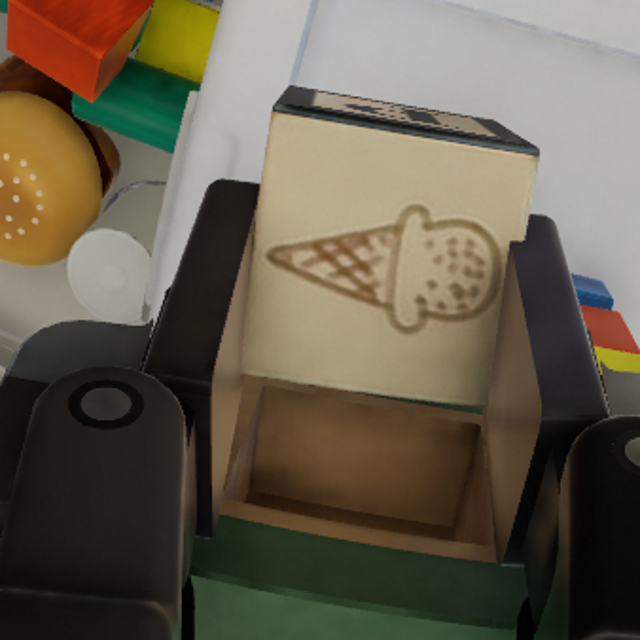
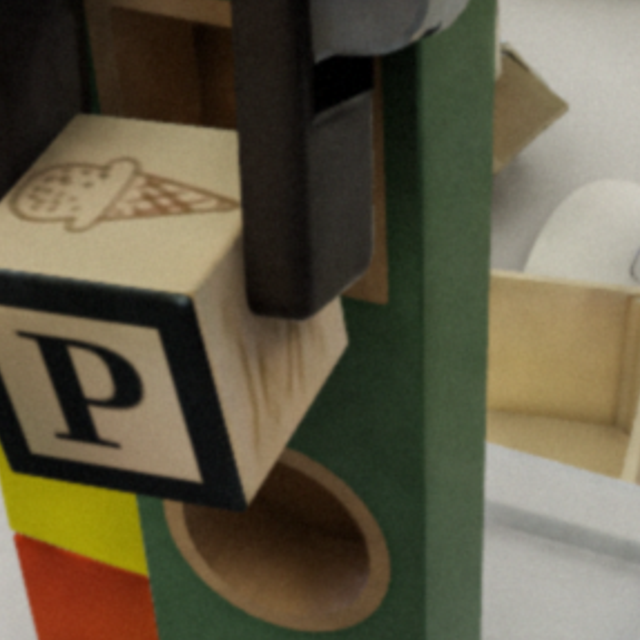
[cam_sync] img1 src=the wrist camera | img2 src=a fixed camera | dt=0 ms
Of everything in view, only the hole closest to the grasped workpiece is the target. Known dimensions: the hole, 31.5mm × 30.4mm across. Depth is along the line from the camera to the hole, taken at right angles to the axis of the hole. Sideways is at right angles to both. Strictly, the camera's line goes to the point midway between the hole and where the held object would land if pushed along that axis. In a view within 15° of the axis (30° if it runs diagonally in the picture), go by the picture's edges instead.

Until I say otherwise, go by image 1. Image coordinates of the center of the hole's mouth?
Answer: (366, 459)

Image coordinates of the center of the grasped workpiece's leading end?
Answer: (360, 352)

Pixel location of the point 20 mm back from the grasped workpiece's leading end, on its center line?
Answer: (386, 200)

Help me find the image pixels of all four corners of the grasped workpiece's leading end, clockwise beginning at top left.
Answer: (254, 300), (460, 332), (491, 411), (232, 374)

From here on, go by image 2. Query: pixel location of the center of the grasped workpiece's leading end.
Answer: (217, 230)

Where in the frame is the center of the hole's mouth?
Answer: (240, 146)

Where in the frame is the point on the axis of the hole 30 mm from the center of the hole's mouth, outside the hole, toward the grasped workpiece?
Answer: (116, 266)

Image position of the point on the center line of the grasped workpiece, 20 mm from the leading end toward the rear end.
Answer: (137, 331)

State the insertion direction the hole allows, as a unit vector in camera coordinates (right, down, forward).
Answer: [0.30, -0.61, 0.74]

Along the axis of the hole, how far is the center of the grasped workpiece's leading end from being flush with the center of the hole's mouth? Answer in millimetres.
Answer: 13.2 mm

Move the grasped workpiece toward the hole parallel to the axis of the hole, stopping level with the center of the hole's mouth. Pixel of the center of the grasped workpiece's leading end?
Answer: (266, 180)

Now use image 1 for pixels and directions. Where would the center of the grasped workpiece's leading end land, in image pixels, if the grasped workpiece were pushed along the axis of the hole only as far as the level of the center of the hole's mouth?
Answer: (343, 440)

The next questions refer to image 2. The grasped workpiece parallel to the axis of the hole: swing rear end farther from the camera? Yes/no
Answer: no

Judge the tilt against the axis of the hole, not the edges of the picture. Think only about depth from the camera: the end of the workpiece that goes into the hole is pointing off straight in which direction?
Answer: Toward the camera

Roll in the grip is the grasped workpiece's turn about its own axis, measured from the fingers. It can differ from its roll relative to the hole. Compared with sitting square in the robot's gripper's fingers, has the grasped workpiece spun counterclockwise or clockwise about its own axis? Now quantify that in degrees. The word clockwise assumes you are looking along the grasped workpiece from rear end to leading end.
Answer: 1 degree counterclockwise

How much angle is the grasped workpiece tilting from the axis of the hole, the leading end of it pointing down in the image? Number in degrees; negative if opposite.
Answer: -4

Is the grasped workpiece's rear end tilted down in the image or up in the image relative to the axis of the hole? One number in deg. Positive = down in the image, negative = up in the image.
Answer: 4

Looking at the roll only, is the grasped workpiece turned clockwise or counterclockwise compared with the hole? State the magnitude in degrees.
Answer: 5 degrees counterclockwise

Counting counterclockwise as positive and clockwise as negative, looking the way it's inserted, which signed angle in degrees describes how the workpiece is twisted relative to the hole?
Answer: 5°
